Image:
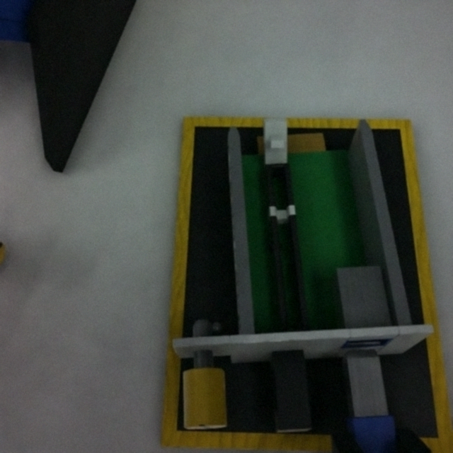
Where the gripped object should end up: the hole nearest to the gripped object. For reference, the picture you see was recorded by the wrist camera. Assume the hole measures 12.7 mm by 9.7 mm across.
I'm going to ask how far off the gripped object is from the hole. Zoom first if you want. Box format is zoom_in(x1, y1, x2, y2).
zoom_in(260, 293, 420, 453)
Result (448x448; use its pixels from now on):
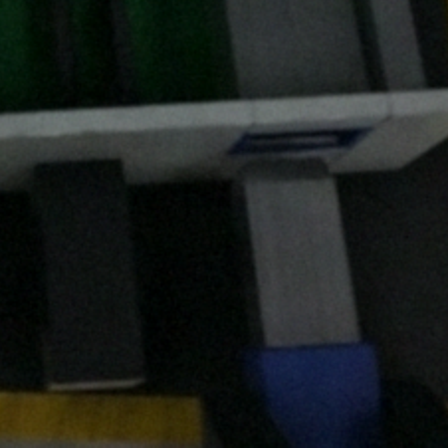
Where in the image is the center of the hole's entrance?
[299, 141]
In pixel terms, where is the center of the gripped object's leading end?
[278, 162]
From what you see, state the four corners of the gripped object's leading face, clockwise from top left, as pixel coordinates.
[231, 168], [242, 161], [326, 155], [312, 163]
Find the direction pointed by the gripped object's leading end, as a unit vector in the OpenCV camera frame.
[-0.06, -0.93, 0.36]
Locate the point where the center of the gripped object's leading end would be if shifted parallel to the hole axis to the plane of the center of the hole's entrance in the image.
[275, 144]
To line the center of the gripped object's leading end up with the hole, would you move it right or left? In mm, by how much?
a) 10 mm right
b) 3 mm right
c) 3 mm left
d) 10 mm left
b
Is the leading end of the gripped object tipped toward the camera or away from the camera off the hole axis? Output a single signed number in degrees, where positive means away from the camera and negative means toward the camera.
-4.0
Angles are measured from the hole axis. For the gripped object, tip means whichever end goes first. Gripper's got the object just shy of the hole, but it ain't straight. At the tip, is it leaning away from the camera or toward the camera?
Toward
